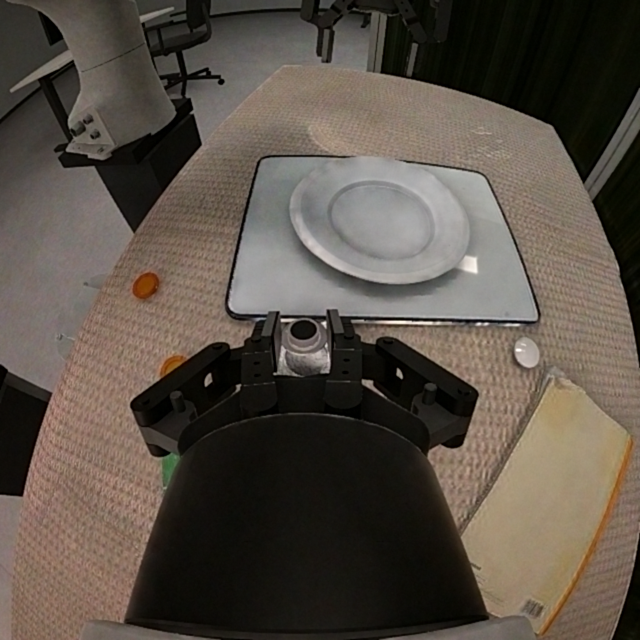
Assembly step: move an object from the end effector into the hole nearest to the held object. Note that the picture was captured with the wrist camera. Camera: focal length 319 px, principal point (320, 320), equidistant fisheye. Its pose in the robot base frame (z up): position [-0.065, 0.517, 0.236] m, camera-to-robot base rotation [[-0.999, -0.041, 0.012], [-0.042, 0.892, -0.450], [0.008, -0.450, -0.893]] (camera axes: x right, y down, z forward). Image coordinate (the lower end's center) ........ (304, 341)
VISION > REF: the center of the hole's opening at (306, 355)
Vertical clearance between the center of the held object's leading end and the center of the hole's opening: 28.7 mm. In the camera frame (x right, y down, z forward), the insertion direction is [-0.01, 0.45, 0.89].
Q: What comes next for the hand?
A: Swing the object's rear end 17 degrees closer to the camera, pivoting on its lower end. Shift the object 0.6 mm farther from the camera. Then slide it straight in.
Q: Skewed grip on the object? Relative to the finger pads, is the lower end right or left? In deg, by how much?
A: right, 1 degree
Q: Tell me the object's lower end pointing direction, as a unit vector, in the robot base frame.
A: [-0.03, 0.30, -0.95]
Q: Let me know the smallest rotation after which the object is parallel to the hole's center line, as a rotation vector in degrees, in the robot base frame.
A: [-17, -2, 0]
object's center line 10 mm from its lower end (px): (303, 330)
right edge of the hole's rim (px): (327, 353)
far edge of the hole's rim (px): (304, 336)
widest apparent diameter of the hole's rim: 43 px
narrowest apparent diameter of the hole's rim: 40 px
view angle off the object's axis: 40 degrees
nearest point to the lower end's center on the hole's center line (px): (304, 340)
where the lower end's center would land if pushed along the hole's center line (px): (305, 356)
